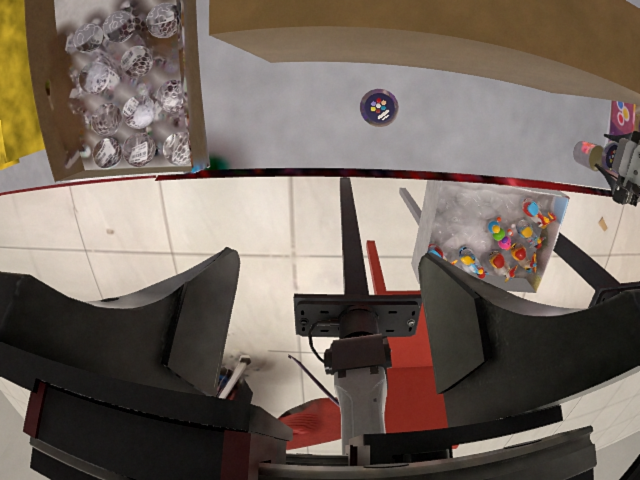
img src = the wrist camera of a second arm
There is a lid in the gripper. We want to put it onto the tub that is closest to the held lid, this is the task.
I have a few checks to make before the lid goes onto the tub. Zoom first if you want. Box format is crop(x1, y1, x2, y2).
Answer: crop(540, 100, 640, 200)
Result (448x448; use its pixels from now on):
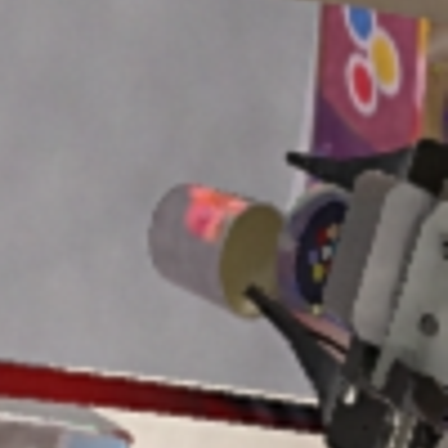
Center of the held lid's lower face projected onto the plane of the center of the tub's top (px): (264, 230)
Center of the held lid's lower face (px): (317, 249)
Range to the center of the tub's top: 58.4 cm
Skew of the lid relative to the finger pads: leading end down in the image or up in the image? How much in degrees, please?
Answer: Hard to tell from this view: somewhere between 19° up and 35° down. A closer look or another angle would help.
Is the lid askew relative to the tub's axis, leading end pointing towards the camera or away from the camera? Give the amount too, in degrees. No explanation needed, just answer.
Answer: Towards, 4°
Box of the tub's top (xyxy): [232, 223, 283, 300]
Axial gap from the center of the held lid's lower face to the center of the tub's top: 28.8 mm
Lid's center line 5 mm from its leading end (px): (327, 254)
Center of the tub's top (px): (258, 262)
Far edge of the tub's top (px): (281, 270)
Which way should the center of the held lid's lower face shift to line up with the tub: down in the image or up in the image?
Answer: Down
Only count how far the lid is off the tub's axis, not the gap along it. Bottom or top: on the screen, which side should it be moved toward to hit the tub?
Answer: bottom
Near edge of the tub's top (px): (233, 253)
